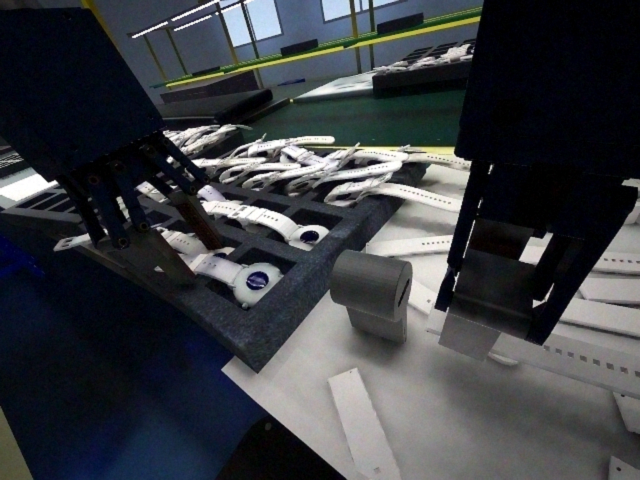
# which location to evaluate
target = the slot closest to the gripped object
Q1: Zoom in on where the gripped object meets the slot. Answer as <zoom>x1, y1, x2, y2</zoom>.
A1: <zoom>380, 220, 620, 460</zoom>
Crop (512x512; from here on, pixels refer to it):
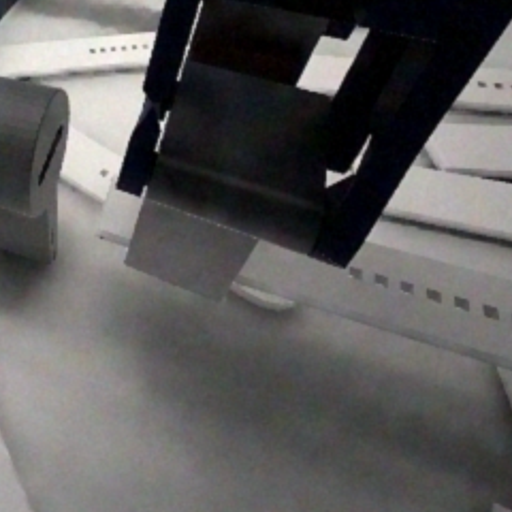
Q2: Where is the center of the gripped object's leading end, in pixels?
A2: (104, 203)
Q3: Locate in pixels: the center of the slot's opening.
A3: (51, 153)
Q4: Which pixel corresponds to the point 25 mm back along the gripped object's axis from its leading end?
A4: (206, 233)
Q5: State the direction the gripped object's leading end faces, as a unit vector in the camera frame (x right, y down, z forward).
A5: [-0.84, -0.17, 0.52]
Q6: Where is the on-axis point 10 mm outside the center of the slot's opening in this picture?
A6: (87, 162)
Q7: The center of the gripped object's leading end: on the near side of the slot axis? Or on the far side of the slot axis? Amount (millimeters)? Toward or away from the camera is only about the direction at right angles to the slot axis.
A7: Hard to tell from this view: probably between 3 mm to the near side and 8 mm to the far side. I'd look again from closer, or from another side.
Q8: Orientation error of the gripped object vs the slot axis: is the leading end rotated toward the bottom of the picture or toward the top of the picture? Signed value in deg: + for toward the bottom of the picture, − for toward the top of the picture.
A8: -1
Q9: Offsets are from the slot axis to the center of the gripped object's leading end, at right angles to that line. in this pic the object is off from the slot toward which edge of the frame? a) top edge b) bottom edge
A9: b
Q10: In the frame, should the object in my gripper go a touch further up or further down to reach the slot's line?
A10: up
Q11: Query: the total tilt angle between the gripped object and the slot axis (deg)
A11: 1
